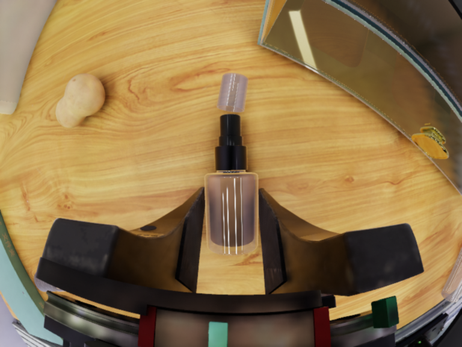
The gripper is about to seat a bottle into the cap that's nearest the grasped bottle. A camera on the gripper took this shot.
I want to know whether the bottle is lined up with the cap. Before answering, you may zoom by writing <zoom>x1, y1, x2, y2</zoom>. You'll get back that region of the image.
<zoom>160, 70, 260, 170</zoom>
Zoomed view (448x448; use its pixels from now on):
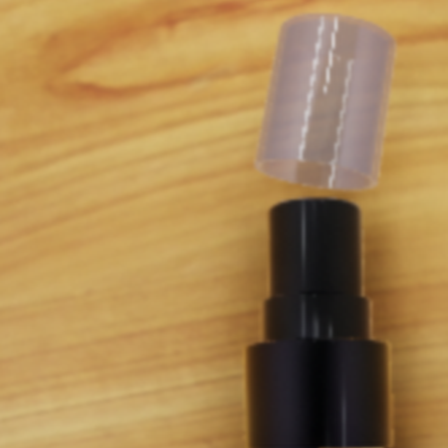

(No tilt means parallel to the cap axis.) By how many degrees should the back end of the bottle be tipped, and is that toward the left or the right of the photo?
10°, toward the left.

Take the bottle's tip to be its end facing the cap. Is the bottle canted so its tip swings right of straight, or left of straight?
Left

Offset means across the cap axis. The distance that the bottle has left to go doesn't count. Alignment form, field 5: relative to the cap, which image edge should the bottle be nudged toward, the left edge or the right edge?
Left edge

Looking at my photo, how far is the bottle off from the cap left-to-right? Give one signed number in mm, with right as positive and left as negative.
+0.6 mm

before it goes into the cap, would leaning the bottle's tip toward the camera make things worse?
no

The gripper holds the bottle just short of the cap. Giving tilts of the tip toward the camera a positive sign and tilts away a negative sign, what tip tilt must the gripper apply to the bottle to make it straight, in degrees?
+4°

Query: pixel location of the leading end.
(314, 207)

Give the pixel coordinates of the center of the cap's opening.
(315, 175)

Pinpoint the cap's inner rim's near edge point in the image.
(317, 162)

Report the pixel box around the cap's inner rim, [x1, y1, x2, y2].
[260, 160, 372, 189]

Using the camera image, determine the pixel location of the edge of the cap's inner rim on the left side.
(258, 166)

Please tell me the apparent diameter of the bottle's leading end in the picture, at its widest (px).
95 px

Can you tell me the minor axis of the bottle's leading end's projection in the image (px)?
23 px

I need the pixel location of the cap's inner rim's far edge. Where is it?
(313, 186)

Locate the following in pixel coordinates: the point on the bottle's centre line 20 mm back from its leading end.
(316, 334)

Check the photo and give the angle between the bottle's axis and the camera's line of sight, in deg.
76°

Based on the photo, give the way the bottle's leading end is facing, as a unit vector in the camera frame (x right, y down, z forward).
[-0.02, -1.00, -0.03]

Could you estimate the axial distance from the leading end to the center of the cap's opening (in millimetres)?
5.1 mm

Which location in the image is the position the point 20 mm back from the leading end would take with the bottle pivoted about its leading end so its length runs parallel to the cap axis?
(295, 333)

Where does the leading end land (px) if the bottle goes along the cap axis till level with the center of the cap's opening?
(319, 176)
